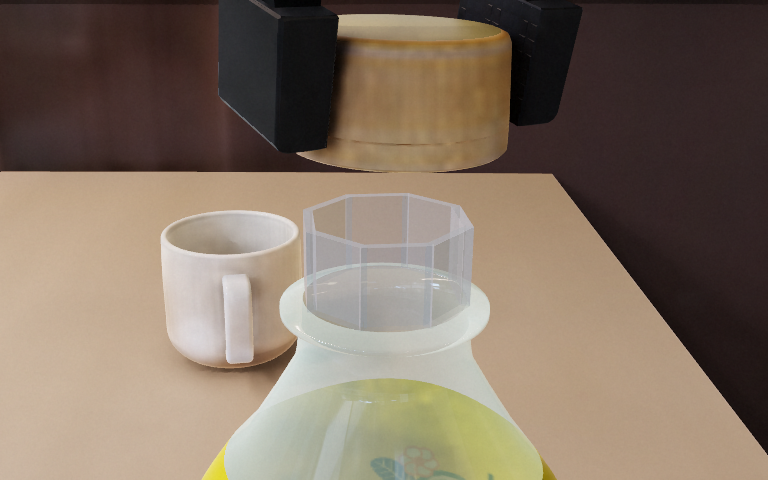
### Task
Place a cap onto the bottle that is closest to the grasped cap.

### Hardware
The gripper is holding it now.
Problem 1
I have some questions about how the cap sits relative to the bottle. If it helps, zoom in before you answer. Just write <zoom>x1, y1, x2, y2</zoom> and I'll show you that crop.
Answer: <zoom>240, 0, 600, 360</zoom>
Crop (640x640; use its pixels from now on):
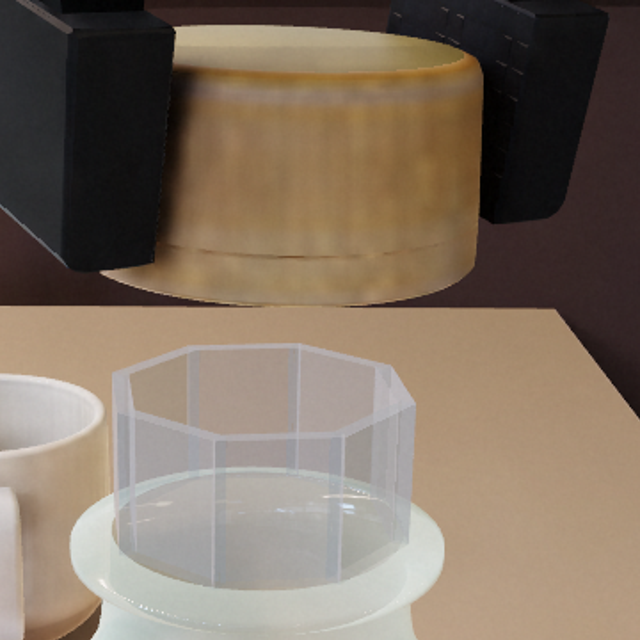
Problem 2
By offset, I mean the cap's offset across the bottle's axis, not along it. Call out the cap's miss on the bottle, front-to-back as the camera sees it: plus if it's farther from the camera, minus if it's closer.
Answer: -2 mm
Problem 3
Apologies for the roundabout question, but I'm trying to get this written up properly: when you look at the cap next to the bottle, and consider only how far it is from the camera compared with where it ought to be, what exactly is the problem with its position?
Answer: It's too close to the camera
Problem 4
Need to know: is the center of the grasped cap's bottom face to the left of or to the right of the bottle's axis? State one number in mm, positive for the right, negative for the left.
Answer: 1
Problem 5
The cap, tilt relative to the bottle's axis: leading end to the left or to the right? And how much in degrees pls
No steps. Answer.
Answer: Left, 1°
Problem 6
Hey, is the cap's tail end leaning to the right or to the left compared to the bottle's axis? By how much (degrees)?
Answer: Right, 1°
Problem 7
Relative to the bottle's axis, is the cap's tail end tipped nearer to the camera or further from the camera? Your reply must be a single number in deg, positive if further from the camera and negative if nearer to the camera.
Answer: 0
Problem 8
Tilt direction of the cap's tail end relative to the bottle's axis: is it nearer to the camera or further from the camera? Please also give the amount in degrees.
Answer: 0°
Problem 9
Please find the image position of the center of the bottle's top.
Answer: (260, 387)
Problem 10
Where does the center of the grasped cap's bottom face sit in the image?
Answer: (276, 254)
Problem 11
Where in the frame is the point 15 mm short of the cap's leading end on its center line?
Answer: (283, 63)
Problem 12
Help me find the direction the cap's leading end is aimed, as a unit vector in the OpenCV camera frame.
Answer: [-0.03, 0.94, 0.34]
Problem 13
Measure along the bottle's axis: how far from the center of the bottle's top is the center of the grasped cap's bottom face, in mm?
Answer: 12 mm
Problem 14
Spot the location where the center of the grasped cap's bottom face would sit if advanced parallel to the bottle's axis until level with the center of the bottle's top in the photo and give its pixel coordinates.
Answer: (273, 393)
